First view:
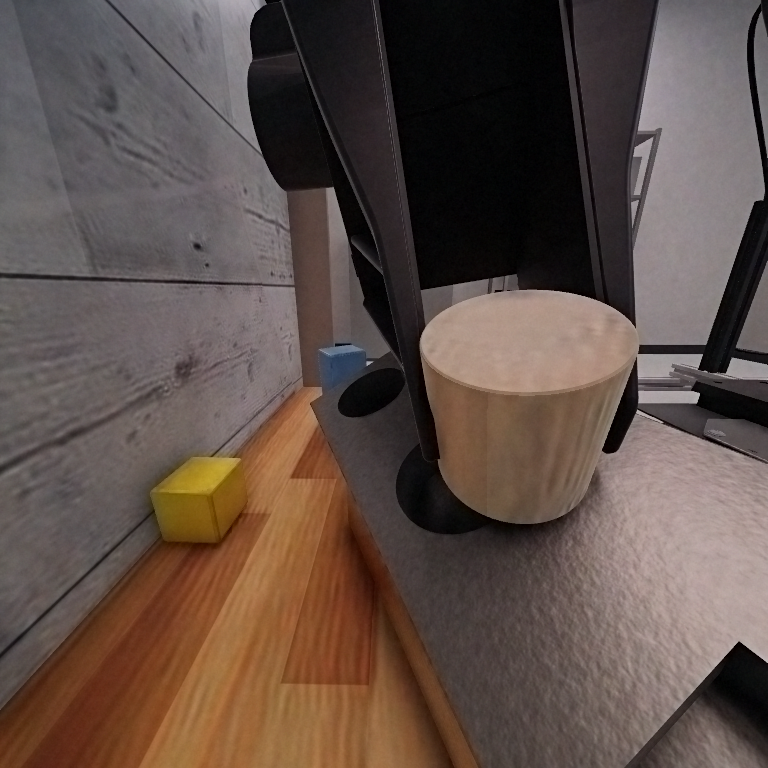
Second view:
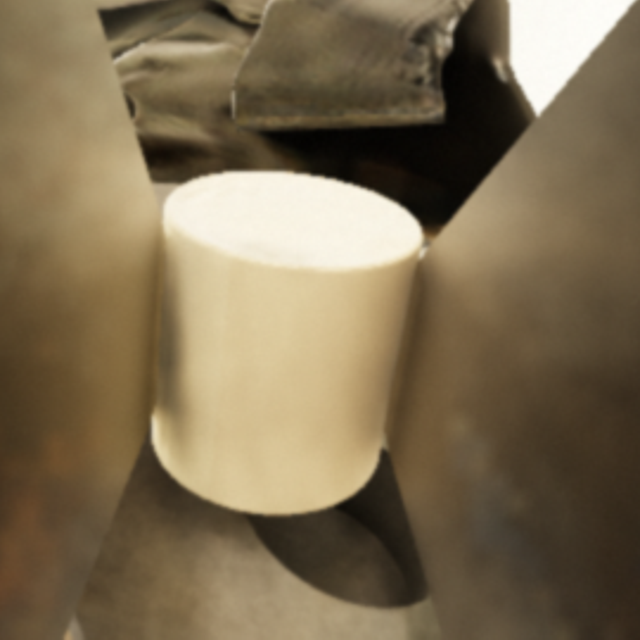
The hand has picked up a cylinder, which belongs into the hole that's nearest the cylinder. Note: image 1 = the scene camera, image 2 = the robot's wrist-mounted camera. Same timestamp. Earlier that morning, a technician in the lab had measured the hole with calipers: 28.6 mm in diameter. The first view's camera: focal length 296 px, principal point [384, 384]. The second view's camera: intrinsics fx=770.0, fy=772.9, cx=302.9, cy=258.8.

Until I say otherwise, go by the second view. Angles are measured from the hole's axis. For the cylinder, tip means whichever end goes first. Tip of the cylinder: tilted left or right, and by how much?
Right by 13°
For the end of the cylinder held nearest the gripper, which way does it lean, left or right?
left
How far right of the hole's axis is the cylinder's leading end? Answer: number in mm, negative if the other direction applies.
-13
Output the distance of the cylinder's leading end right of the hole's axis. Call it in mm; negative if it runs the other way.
-13
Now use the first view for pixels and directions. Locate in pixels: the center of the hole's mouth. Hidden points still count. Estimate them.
[452, 473]
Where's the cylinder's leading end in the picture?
[507, 457]
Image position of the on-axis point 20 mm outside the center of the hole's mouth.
[423, 411]
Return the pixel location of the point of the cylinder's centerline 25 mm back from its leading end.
[514, 355]
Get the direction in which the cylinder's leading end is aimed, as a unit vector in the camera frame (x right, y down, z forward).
[0.21, 0.77, 0.60]
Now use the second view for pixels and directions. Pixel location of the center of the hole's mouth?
[348, 506]
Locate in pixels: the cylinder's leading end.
[266, 436]
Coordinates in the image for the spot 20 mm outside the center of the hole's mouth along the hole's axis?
[412, 383]
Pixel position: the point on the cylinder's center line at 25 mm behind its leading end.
[290, 250]
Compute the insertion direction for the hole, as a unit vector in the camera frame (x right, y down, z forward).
[-0.33, 0.84, 0.43]
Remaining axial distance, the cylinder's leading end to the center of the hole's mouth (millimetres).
5 mm
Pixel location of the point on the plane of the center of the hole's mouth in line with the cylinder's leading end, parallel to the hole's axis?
[253, 466]
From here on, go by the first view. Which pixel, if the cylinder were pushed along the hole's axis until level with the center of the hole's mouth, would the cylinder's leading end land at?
[512, 472]
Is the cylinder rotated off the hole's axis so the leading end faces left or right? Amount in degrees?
Left, 12°
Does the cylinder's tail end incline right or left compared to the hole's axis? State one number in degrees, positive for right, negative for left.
12
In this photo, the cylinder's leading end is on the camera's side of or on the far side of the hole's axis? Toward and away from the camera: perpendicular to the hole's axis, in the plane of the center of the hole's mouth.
Camera's side
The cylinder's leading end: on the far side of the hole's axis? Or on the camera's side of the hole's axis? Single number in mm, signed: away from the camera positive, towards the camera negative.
-5
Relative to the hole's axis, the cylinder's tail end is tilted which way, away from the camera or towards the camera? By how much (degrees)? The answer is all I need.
Towards, 5°
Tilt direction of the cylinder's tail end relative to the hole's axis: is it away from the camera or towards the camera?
Towards
